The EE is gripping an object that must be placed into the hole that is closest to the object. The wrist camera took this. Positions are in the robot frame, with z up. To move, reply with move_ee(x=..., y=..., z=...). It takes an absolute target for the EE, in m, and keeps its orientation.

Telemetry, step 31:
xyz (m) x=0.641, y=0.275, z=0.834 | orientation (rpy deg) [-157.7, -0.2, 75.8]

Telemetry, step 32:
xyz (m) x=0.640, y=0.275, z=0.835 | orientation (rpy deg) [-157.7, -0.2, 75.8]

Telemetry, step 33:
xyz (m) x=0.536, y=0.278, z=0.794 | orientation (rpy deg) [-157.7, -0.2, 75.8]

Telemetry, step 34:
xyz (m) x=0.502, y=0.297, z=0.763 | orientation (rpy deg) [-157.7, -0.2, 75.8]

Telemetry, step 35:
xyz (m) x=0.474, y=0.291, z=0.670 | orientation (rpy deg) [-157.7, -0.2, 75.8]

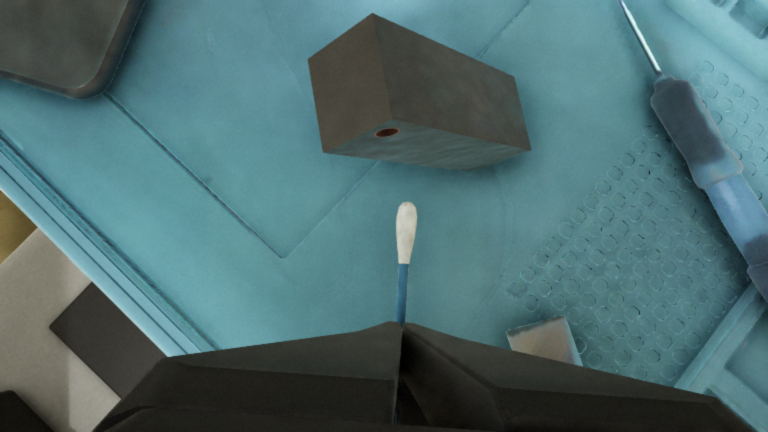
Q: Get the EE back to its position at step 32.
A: move_ee(x=0.640, y=0.275, z=0.835)
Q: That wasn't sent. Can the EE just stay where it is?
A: move_ee(x=0.474, y=0.291, z=0.670)
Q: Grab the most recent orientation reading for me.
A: [-157.7, -0.2, 75.8]
